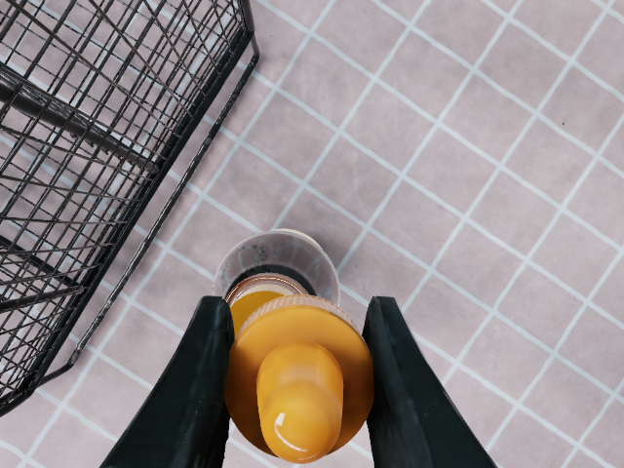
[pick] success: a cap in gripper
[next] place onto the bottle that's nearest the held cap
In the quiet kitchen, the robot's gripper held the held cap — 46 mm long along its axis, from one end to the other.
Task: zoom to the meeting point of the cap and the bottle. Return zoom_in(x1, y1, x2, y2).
zoom_in(150, 198, 420, 468)
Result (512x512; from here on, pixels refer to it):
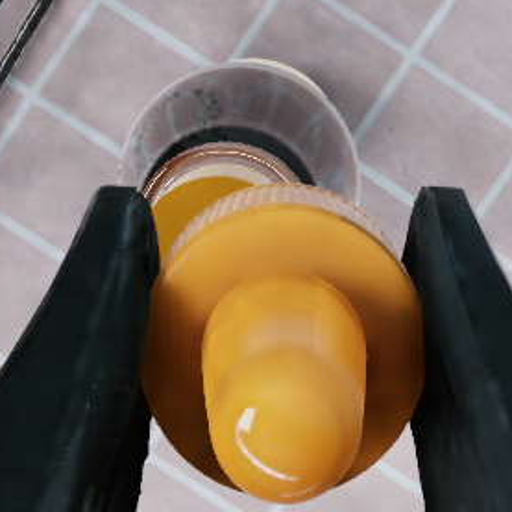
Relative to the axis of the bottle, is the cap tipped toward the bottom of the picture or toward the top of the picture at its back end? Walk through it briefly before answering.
Leading end at [282, 311]
30 mm back along its center line: [283, 381]
If it were straight, that would be at [281, 413]
The difference has a component of 31.2 px toward the top of the picture
At about 11.03 px/mm, that's 31.2 / 11.03 = 2.8 mm
Its back end leans asin(2.8 / 30) = 5° that way, so its leading end points toward the bottom of the picture
Answer: up
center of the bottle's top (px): [216, 258]
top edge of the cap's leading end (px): [282, 182]
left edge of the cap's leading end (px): [153, 312]
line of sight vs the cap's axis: 12°
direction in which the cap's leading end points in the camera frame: [-0.03, 0.07, 1.00]
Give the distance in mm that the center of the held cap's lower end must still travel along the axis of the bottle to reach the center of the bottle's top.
Can't tell exactly when looking along the axis: probably 21 to 36 mm. A look from the side would settle it.
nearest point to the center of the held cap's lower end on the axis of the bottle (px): [200, 310]
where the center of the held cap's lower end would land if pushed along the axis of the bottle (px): [283, 259]
